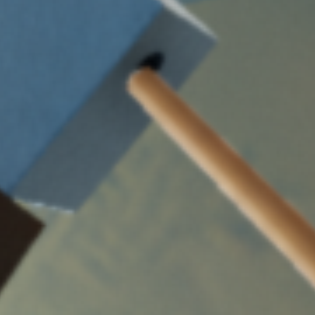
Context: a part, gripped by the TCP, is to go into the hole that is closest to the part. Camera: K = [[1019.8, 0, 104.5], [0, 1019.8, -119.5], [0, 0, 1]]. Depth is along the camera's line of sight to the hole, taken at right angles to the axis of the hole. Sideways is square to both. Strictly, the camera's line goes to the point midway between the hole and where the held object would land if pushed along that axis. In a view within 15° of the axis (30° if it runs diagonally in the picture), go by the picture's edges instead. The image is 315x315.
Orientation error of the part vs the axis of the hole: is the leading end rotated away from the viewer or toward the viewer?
toward
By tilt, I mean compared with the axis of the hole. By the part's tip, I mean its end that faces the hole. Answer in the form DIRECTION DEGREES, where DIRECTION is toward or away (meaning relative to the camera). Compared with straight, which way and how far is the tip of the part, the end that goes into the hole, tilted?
toward 6
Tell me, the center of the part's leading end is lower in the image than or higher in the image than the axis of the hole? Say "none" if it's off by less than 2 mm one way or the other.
lower
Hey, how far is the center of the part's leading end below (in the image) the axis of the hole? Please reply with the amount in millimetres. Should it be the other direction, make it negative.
+2.6
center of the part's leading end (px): (136, 76)
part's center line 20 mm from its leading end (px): (221, 162)
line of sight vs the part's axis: 68°
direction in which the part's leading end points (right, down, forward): [-0.64, -0.57, 0.51]
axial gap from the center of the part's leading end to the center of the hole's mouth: 1.9 mm
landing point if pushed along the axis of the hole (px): (129, 69)
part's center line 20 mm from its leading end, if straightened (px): (218, 158)
